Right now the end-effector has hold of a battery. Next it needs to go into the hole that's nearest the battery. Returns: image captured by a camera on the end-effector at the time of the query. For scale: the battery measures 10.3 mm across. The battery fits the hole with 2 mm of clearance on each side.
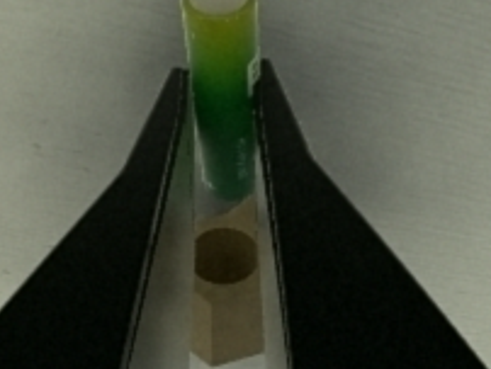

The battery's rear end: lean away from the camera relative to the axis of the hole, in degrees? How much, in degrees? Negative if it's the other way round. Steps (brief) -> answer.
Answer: If it were straight, the battery would be seen about 44° from end-on
It's seen about 34° from end-on
Its rear end leans 44 - 34 = 10° closer to the camera, so its leading end points farther from the camera
Answer: -10

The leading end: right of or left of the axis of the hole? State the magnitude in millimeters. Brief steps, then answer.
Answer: Leading end at (232, 182), hole at (223, 255)
Gap along the axis ≈ 19.2 mm
Pushed straight in, it lands at (231, 248)
Its miss has a component of 7.2 px right
Scale that way ≈ 5.04 px/mm
Offset = 7.2 / 5.04 = 1.4 mm
Answer: 1.4 mm right

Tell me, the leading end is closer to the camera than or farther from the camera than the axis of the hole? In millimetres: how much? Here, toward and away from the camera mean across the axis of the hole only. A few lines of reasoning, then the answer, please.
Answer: Leading end at (232, 182), hole at (223, 255)
Gap along the axis ≈ 19.2 mm
Pushed straight in, it lands at (231, 248)
Its miss has a component of 6.6 px farther from the camera
Scale that way ≈ 3.95 px/mm
Offset = 6.6 / 3.95 = 1.7 mm
Answer: 1.7 mm farther

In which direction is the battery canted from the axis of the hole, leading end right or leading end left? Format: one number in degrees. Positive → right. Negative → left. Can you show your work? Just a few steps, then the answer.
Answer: Leading end at (232, 182)
30 mm back along its center line: (224, 68)
If it were straight, that would be at (233, 46)
The difference has a component of 9.1 px left
At about 6.64 px/mm, that's 9.1 / 6.64 = 1.4 mm
Its rear end leans asin(1.4 / 30) = 3° that way, so its leading end points right
Answer: 3

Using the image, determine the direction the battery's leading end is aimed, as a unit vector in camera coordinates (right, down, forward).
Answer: [0.12, 0.59, 0.80]

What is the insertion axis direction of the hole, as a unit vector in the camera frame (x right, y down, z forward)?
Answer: [0.06, 0.71, 0.70]
